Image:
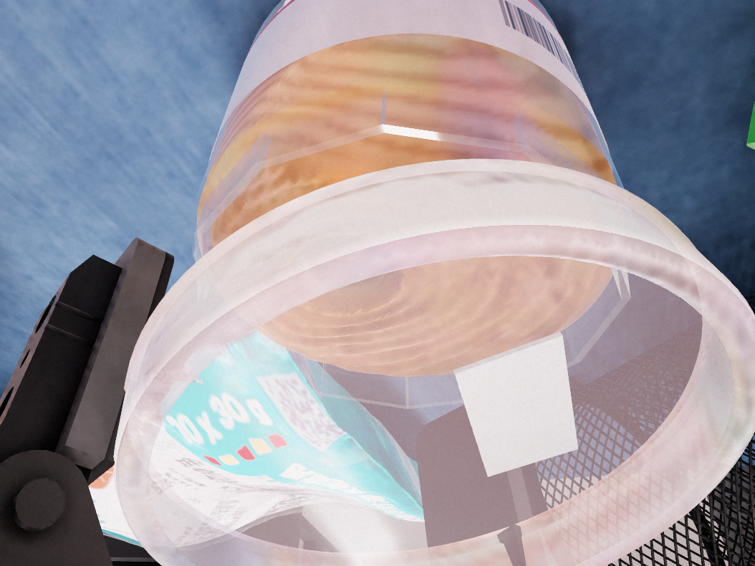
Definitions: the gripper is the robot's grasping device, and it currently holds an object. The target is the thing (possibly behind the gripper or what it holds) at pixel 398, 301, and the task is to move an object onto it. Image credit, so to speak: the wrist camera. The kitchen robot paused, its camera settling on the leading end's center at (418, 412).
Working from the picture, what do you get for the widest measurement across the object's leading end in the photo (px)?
599 px

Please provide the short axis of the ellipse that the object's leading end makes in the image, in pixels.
381 px

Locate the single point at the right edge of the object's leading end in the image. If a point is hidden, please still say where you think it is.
(702, 372)

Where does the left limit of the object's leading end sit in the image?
(135, 452)

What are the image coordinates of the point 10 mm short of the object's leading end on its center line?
(436, 473)

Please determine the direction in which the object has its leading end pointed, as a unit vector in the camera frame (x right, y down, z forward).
[-0.08, -0.57, 0.82]

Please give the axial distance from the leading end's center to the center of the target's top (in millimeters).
24 mm

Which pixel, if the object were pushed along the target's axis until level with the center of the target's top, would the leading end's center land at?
(414, 286)

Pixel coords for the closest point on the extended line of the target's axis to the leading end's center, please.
(398, 425)

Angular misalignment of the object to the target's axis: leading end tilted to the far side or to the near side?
far side

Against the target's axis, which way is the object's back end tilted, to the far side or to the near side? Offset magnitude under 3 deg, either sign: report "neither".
near side

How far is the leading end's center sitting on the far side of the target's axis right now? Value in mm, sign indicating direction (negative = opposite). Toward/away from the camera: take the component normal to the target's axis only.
-4

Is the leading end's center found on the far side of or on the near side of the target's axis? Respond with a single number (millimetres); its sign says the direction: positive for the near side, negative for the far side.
4

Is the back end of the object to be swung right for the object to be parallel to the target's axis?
no
